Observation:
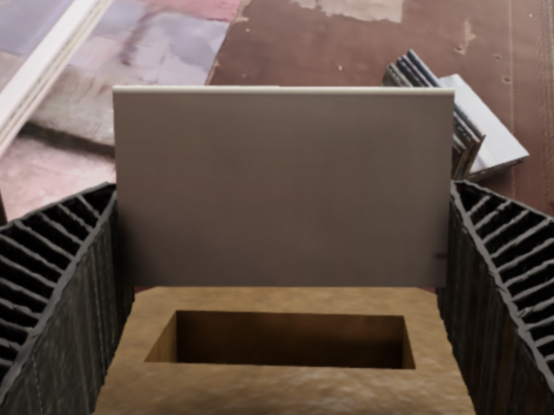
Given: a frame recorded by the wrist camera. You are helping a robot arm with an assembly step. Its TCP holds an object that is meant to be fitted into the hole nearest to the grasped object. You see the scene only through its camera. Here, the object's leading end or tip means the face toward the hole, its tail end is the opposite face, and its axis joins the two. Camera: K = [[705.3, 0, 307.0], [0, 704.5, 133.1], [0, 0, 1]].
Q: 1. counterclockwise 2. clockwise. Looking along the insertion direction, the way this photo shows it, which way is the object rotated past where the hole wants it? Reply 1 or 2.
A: 1
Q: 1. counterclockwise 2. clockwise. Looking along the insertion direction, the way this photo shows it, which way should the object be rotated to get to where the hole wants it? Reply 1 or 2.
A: 2
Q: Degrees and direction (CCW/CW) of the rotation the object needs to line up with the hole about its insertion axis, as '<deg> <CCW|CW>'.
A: 3.6 CW
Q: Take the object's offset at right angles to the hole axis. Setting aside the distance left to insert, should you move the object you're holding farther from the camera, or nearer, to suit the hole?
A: Farther
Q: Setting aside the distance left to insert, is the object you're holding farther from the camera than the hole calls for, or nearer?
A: Nearer
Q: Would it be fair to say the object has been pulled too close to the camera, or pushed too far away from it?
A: pulled
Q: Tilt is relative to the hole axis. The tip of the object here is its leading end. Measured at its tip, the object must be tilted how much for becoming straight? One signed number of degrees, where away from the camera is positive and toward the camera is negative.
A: -3.5°
